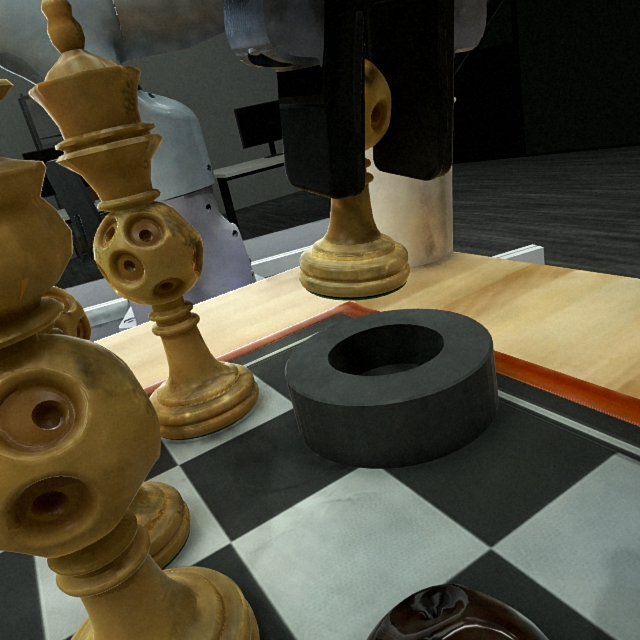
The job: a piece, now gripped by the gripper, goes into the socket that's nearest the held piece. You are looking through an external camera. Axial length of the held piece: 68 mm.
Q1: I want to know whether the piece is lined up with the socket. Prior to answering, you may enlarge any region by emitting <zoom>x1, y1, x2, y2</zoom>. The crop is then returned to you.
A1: <zoom>220, 90, 560, 430</zoom>
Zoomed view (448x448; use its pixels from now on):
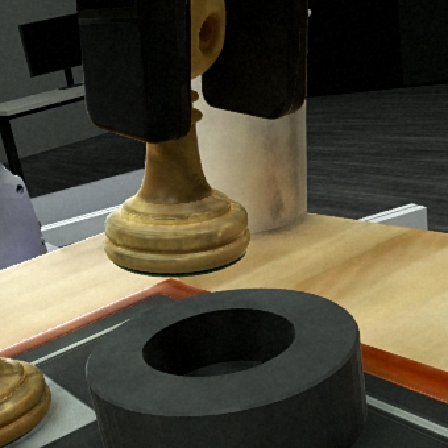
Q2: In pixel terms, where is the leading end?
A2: (176, 250)
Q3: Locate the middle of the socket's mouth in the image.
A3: (217, 340)
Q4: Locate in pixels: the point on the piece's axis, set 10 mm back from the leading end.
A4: (174, 203)
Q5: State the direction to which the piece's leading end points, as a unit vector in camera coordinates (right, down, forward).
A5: [0.07, 0.90, 0.43]
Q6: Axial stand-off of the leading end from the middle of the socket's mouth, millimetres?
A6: 22 mm
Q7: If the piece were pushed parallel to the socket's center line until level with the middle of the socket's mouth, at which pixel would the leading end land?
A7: (194, 348)
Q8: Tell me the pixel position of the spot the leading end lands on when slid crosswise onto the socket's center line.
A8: (200, 243)
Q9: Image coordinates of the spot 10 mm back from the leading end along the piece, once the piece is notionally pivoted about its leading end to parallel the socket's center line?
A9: (167, 203)
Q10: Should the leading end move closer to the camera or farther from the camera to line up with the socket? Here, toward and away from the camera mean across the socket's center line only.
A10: farther
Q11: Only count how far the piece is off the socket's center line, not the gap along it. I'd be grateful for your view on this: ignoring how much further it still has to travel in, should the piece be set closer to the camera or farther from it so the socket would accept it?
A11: farther
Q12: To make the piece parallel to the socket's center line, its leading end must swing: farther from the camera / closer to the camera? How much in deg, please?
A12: 4.0° closer
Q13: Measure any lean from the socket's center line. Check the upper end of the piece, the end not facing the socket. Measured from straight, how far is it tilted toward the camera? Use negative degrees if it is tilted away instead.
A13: 4.0°
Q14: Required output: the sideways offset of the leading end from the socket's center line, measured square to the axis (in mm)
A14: 5
